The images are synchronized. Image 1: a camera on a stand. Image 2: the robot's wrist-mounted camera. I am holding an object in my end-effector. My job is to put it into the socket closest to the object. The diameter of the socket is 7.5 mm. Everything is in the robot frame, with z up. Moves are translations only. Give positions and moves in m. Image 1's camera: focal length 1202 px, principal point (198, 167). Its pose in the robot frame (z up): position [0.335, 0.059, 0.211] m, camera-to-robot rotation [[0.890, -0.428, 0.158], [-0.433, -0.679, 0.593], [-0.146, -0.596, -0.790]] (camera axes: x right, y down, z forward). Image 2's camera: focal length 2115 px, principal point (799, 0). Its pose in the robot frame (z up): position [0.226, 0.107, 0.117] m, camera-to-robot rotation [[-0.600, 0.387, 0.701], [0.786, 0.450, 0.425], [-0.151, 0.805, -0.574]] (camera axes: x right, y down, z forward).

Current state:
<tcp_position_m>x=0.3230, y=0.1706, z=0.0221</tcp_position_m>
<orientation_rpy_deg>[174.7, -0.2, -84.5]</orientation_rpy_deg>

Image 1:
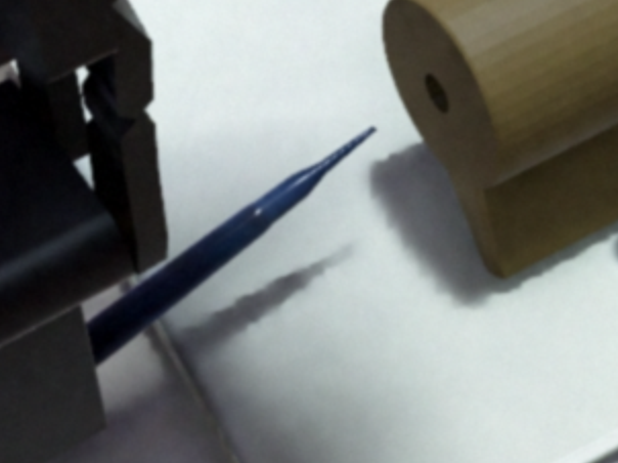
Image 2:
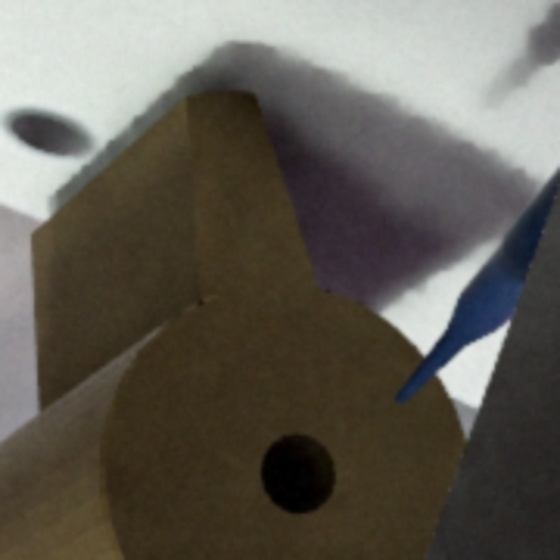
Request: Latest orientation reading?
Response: [174.7, -0.2, -84.5]
